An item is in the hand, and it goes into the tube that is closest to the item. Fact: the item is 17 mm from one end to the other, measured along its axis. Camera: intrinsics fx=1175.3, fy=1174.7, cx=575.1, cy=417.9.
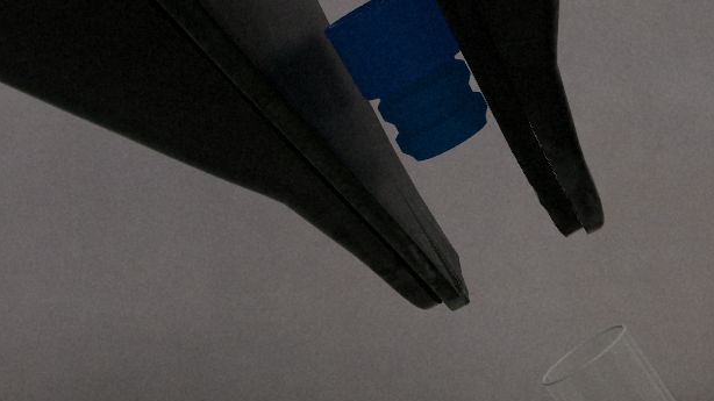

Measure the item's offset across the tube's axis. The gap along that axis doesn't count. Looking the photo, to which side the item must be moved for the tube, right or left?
Left
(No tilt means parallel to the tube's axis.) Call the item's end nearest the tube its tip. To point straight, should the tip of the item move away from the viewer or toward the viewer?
toward
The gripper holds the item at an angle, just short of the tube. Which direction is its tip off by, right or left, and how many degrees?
Left, 6 degrees
